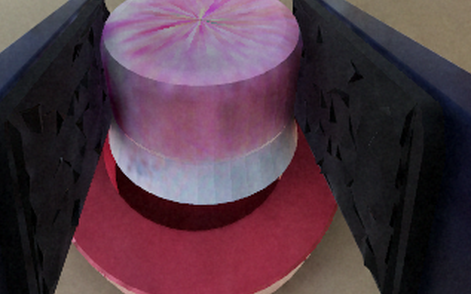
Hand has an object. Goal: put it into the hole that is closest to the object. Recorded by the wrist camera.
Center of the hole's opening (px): [194, 133]
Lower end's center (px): [202, 123]
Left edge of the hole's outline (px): [103, 138]
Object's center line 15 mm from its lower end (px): [201, 66]
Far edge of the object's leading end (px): [197, 67]
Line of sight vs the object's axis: 45.4 deg
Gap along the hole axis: 9 mm
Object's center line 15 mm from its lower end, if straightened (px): [201, 86]
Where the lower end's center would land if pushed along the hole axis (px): [203, 140]
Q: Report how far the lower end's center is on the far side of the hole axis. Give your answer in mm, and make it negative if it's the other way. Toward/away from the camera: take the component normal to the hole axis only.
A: -2
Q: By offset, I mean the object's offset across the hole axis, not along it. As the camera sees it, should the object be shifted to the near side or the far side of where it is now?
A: the far side
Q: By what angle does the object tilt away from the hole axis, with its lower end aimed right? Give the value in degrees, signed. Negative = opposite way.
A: -1.6
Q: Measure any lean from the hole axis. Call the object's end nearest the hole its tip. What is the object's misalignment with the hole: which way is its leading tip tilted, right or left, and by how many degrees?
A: Left, 1.6 degrees
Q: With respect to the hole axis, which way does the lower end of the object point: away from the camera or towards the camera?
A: Towards
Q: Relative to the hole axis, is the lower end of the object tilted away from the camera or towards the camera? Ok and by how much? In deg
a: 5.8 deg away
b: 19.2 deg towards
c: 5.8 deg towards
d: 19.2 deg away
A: b
